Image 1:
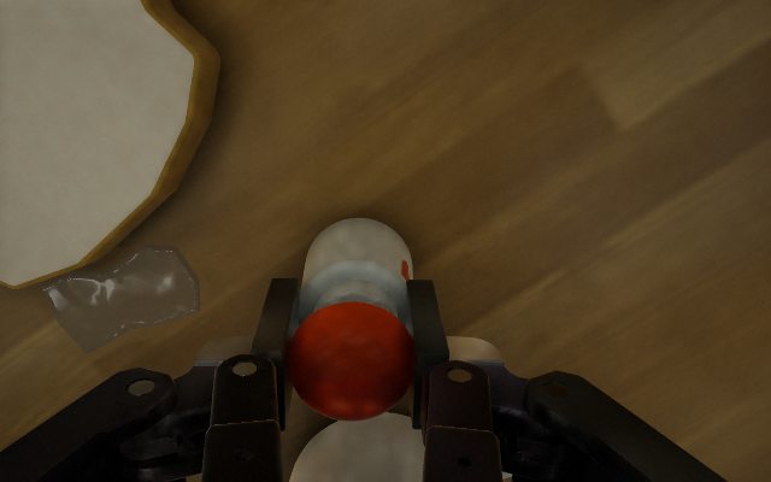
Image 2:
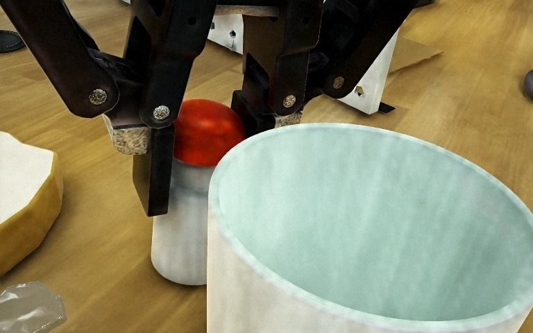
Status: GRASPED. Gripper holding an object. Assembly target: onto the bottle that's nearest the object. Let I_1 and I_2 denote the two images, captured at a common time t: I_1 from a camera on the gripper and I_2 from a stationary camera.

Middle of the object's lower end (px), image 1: (352, 354)
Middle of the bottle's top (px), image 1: (354, 334)
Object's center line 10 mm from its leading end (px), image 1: (351, 380)
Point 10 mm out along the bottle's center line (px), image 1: (352, 352)
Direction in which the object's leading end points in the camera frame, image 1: [-0.04, -0.42, 0.91]
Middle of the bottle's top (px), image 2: (199, 151)
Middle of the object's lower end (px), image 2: (202, 140)
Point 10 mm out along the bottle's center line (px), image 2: (201, 127)
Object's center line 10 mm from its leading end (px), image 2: (206, 117)
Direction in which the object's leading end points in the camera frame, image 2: [-0.20, 0.76, 0.61]
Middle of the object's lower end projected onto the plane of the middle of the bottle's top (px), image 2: (201, 154)
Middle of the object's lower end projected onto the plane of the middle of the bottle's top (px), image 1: (353, 343)
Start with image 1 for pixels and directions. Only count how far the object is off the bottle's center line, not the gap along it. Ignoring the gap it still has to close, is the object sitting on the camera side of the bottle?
No
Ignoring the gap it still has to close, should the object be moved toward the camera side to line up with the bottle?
Yes
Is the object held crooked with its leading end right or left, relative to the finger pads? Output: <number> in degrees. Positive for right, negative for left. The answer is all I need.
0
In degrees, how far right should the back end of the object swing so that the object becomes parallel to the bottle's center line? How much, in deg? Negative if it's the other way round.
-2
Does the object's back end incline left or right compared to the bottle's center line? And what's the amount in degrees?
2° right
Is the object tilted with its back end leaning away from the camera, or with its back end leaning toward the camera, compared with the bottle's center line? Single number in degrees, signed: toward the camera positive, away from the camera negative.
-9
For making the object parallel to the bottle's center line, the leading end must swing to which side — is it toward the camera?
No
